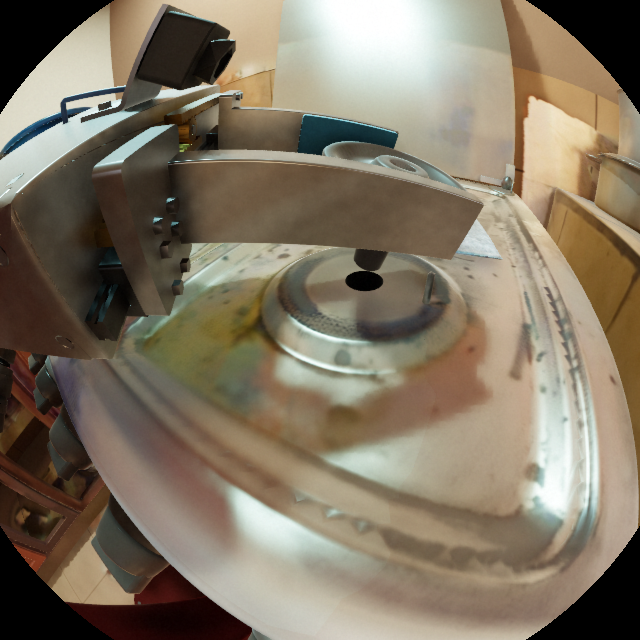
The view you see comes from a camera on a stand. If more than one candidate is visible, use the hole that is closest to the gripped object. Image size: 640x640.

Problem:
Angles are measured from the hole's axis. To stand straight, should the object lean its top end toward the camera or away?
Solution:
away
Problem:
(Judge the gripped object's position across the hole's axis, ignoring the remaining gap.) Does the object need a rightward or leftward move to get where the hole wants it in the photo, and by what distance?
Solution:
Leftward, 1.3 mm
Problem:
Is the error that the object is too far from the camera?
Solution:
No
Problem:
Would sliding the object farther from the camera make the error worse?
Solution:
No
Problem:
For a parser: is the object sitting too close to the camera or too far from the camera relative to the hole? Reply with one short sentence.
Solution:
It is too close to the camera.
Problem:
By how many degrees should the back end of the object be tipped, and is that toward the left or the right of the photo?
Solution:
16°, toward the left.
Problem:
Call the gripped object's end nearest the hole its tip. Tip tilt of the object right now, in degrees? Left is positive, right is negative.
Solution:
+16°
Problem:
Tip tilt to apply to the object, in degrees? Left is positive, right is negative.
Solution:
-16°
